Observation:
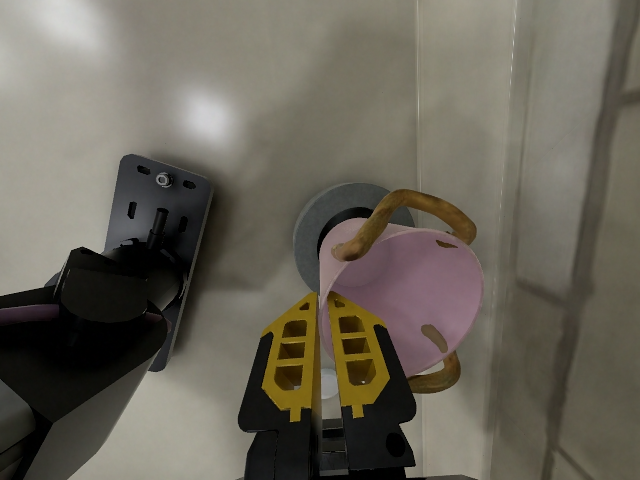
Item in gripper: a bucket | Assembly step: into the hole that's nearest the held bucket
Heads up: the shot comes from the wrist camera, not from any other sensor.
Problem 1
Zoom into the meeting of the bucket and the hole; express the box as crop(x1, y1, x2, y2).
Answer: crop(260, 180, 440, 360)
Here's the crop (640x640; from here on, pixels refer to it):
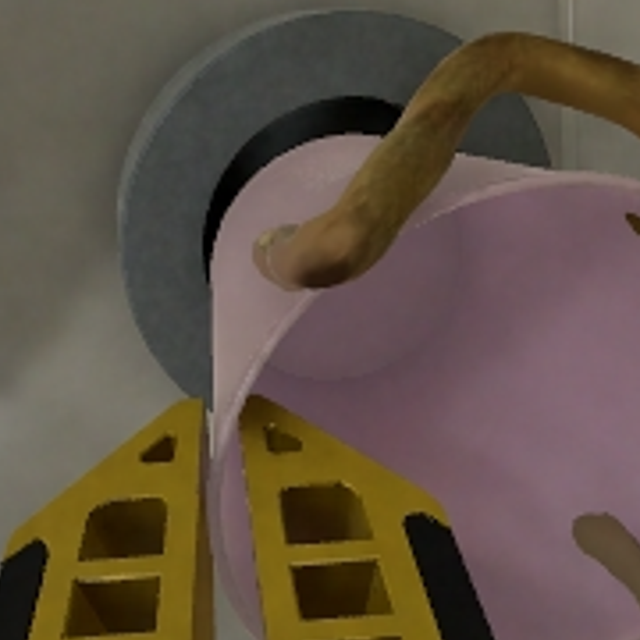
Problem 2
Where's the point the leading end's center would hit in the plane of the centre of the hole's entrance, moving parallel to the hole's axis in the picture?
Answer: [335, 257]
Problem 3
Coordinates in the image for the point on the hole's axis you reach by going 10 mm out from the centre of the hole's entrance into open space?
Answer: [357, 252]
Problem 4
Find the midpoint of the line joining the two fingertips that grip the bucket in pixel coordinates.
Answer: [221, 409]
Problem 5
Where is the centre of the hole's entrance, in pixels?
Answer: [346, 241]
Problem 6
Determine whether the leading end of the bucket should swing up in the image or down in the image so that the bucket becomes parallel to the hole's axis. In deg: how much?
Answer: 5° down
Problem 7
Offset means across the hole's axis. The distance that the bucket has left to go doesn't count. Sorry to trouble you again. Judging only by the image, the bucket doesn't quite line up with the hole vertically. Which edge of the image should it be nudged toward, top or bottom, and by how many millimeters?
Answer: Top, 4.2 mm
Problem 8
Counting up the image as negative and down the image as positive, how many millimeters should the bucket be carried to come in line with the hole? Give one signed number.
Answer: -4.2 mm
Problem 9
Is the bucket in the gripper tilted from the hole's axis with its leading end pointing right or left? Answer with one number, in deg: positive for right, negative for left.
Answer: -2
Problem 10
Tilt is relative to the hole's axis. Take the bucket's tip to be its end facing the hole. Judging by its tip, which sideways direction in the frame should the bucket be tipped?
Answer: Right
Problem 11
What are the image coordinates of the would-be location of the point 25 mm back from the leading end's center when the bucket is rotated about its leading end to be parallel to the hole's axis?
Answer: [372, 295]
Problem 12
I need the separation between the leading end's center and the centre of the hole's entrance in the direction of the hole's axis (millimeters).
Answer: 5.8
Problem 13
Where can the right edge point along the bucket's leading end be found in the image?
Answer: [466, 256]
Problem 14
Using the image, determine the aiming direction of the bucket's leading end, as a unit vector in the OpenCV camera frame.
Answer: [-0.17, -0.32, 0.93]
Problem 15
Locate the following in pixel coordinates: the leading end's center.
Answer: [341, 263]
